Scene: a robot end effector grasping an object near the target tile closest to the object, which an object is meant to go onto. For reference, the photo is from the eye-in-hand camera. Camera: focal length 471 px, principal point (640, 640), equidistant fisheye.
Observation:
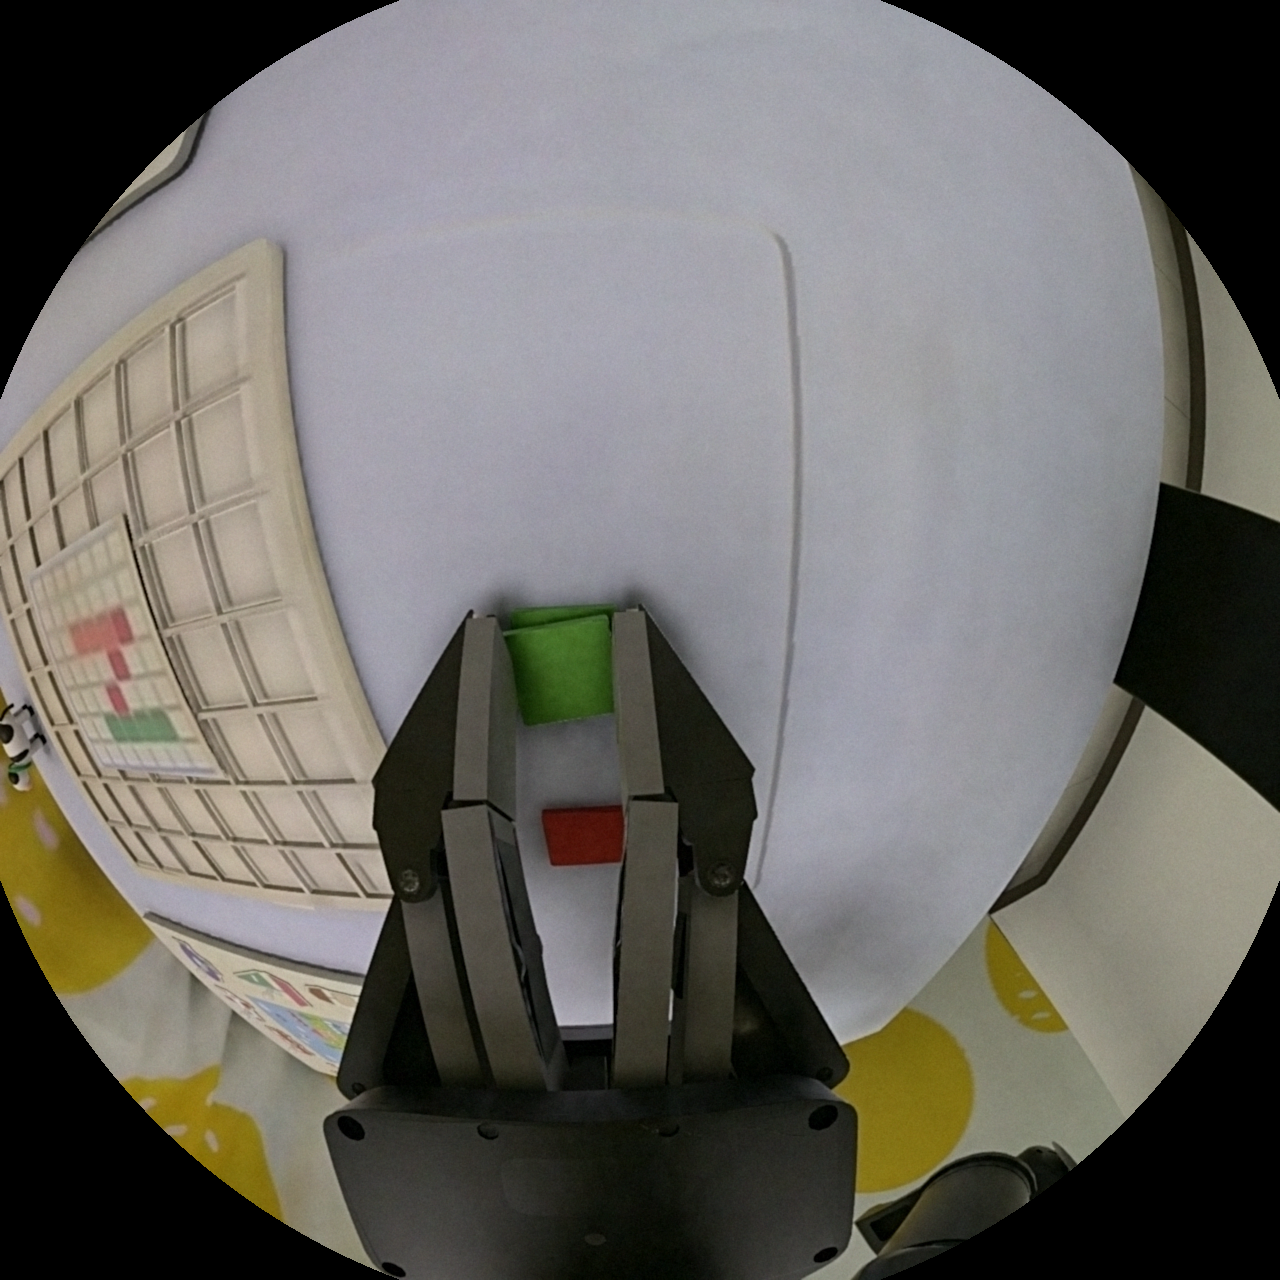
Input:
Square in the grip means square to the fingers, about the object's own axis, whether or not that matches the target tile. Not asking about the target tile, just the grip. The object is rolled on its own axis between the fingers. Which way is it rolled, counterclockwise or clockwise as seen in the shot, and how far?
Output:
Counterclockwise, 8°

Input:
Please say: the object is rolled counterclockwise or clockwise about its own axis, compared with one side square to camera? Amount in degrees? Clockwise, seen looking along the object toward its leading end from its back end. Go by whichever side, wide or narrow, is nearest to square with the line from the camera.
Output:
counterclockwise, 16°

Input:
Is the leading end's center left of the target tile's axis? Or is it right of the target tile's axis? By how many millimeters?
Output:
left, 0.5 mm

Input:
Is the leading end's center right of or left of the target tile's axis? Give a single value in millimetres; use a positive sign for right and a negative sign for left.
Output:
-0.5

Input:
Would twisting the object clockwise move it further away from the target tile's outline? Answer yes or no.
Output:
No

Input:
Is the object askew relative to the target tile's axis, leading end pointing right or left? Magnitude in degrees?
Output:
right, 1°

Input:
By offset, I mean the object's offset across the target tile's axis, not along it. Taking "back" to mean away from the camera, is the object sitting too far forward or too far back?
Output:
too far back

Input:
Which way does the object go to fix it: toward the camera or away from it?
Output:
Toward the camera, 2.0 mm.

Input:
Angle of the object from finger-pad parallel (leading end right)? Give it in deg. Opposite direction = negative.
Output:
0

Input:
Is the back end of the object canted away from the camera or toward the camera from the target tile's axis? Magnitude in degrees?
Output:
away, 2°

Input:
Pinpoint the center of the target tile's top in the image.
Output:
(566, 658)

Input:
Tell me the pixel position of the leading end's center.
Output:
(563, 670)

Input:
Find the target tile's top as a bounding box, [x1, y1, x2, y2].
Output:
[509, 606, 619, 705]

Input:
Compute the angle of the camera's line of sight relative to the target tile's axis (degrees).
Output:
26°

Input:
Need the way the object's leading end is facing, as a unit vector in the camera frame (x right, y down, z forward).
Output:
[-0.11, -0.43, 0.90]

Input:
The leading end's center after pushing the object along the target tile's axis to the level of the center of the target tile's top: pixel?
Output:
(563, 665)
